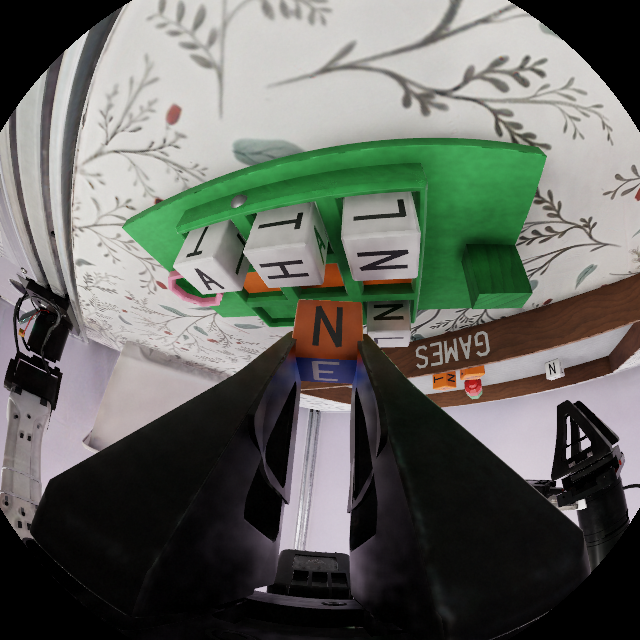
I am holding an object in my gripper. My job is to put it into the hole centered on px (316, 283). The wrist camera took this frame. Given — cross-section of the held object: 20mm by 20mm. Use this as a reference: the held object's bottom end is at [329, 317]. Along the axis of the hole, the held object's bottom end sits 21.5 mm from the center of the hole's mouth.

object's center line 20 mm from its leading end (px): [326, 371]
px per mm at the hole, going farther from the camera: 1.3
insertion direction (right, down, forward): [0.10, -0.90, 0.43]
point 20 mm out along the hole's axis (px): [310, 326]
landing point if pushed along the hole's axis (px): [334, 267]
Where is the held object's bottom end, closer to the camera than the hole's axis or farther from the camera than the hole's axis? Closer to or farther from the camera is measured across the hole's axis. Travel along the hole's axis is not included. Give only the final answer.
closer
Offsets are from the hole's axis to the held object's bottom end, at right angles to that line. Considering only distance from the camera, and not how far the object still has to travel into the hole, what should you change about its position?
Move it farther from the camera
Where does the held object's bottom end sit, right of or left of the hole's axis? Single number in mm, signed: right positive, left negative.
6.5
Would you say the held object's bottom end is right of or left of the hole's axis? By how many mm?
right, 6.5 mm
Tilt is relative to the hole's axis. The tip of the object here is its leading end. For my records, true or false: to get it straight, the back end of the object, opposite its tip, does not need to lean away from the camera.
False
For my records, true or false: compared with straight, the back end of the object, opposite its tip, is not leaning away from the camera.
True
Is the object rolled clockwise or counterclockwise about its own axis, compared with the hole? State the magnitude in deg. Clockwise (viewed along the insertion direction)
clockwise, 13.3°
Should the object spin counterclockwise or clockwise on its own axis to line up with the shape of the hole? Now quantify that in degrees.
counterclockwise, 13.3°
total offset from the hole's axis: 14.1 mm
